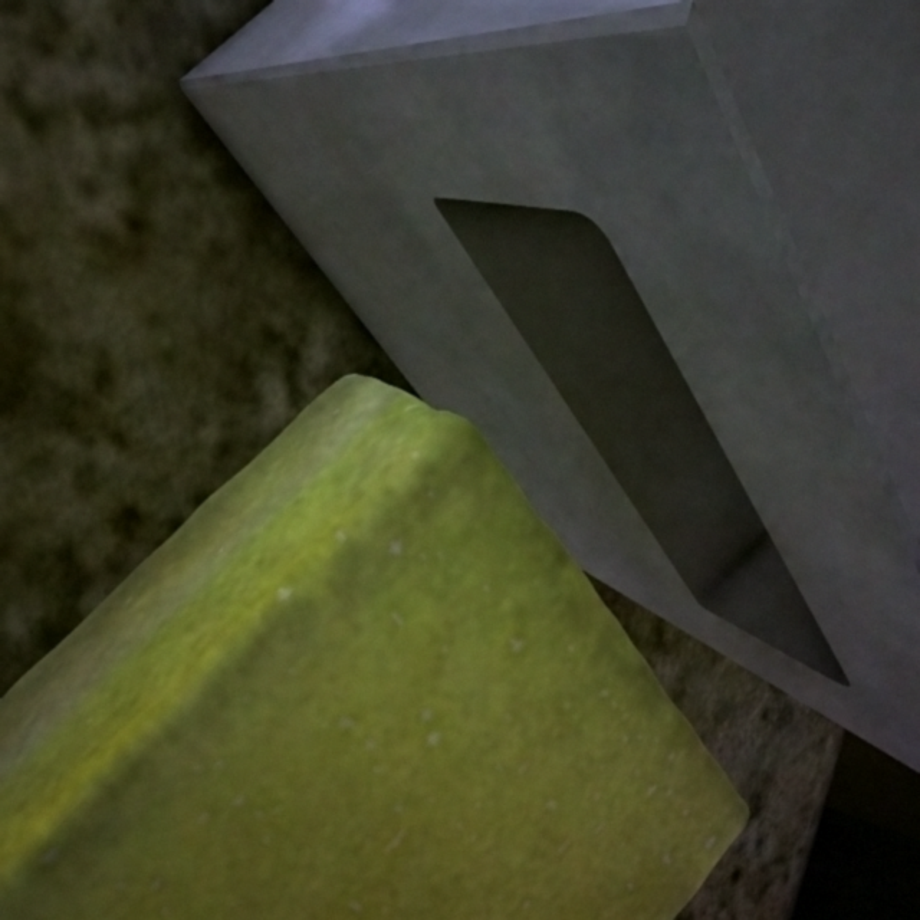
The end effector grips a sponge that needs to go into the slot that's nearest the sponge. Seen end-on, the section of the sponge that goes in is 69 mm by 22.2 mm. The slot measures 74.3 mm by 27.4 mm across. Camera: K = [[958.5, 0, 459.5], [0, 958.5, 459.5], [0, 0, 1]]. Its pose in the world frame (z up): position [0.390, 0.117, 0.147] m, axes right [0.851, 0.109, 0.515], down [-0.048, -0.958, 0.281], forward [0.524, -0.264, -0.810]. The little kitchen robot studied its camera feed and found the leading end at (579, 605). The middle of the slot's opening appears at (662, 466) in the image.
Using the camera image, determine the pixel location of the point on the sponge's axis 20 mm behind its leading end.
(450, 749)

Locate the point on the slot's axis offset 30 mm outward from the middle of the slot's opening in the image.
(481, 663)

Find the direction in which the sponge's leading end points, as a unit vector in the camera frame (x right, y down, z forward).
[0.69, -0.70, 0.20]

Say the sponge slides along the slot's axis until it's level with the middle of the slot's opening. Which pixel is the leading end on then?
(692, 482)

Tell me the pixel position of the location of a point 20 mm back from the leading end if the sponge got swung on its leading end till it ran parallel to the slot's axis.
(449, 748)

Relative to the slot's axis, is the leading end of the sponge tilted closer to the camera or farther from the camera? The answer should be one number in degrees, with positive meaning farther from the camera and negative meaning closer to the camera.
1

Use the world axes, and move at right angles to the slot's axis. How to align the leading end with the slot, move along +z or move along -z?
-z

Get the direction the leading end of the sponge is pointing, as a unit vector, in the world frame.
[0.72, 0.69, -0.01]

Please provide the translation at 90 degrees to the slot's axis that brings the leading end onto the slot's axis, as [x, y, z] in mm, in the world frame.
[-0.4, 0.5, -4.4]

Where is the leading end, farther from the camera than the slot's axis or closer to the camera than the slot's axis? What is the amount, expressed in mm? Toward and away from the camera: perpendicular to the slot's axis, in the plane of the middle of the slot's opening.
2.7 mm closer

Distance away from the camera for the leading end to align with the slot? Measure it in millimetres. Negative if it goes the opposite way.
2.7

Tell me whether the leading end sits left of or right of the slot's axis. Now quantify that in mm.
3.5 mm right

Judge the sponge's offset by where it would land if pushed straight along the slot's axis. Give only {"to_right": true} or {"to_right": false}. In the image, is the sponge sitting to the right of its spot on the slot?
{"to_right": true}
